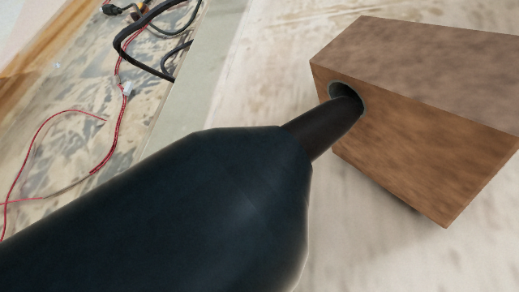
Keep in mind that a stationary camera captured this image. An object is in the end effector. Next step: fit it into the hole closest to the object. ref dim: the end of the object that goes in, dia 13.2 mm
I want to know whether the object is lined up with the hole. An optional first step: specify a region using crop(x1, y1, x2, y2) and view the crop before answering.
crop(230, 40, 420, 230)
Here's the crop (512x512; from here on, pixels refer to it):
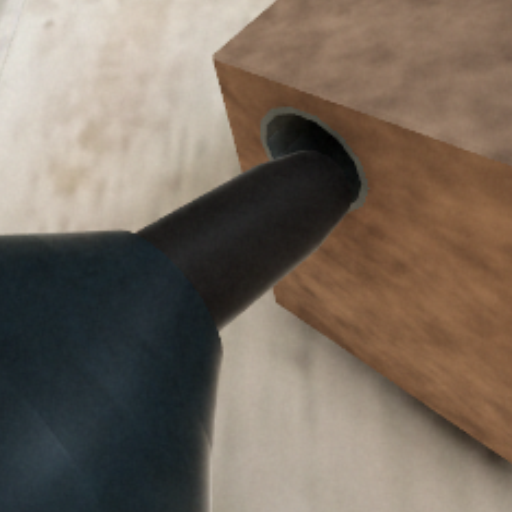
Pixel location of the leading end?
[317, 186]
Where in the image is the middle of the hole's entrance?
[310, 161]
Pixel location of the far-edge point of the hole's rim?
[290, 181]
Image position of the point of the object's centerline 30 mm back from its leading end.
[131, 312]
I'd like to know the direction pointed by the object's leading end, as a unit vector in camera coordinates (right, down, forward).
[0.80, -0.52, 0.31]
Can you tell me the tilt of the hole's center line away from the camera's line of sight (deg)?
60.6°
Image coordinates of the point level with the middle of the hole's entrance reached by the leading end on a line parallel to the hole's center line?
[328, 175]
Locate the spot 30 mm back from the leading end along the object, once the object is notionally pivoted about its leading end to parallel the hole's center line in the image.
[141, 346]
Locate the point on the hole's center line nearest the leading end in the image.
[299, 172]
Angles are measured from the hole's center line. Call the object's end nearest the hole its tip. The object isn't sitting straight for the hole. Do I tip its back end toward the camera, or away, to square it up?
Away
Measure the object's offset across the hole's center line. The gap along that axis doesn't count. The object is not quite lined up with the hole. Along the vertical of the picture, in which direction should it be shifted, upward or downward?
Upward
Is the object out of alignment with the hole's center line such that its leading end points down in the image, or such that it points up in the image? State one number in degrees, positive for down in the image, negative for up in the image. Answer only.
6.9
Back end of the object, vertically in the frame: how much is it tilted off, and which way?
6.9°, up
